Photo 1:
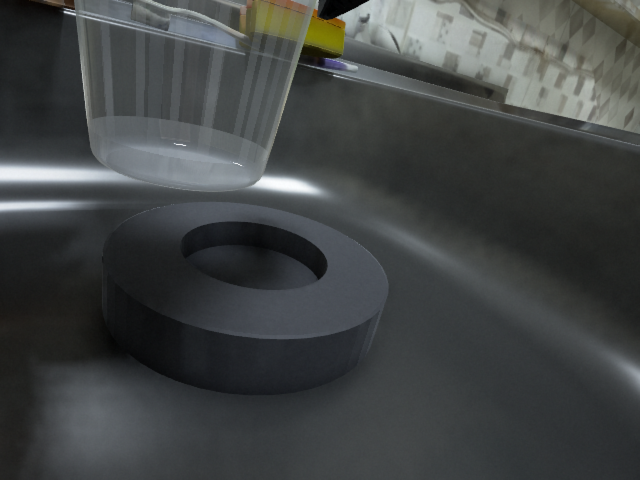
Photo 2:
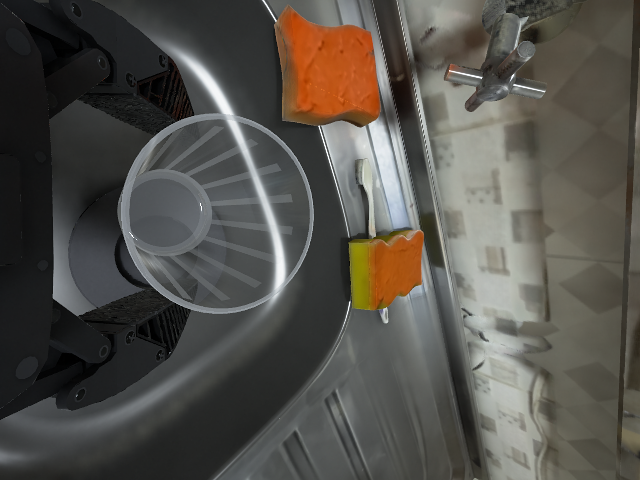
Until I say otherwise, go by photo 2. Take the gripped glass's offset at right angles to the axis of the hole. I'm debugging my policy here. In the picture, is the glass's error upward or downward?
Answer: Upward

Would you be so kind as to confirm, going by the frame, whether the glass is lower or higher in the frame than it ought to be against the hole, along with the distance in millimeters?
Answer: Higher, 35 mm

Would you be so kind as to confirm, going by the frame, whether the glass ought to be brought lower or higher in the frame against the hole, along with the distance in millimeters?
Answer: Lower, 35 mm

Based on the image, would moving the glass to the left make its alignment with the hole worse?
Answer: Yes

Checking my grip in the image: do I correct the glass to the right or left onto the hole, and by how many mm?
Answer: Right, 2 mm
